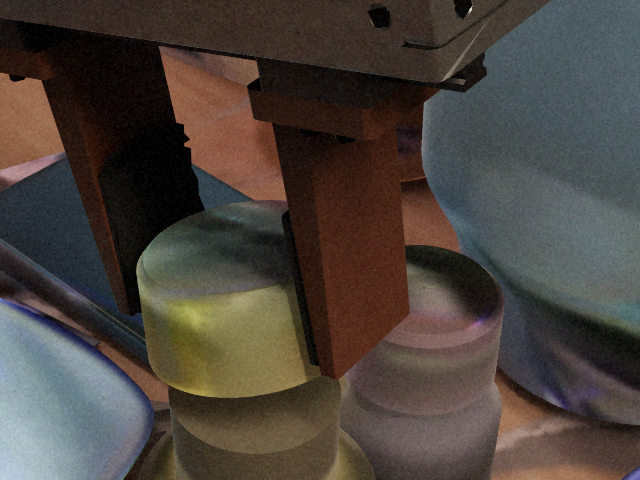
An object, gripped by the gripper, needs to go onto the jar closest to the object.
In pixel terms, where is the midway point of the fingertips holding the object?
[259, 308]

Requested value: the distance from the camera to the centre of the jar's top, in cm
31.5 cm

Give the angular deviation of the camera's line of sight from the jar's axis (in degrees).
46

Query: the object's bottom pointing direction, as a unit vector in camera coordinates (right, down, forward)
[0.11, 0.89, 0.44]

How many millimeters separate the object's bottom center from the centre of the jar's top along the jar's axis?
7.8 mm

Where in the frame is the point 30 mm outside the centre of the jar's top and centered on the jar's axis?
[253, 283]

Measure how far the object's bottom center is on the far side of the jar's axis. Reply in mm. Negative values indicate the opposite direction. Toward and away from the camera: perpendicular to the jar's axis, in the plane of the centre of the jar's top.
8.5

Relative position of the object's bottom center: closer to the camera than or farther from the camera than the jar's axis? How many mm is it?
8.5 mm farther

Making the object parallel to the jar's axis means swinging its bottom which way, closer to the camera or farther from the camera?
farther

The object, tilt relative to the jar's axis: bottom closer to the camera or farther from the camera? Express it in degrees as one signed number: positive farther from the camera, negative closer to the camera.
-12

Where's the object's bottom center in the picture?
[254, 336]

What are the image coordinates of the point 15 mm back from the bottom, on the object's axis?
[245, 276]

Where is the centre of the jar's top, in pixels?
[255, 389]

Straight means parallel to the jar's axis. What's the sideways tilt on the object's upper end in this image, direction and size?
Left, 7°

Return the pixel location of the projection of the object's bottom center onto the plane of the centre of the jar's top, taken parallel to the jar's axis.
[255, 363]
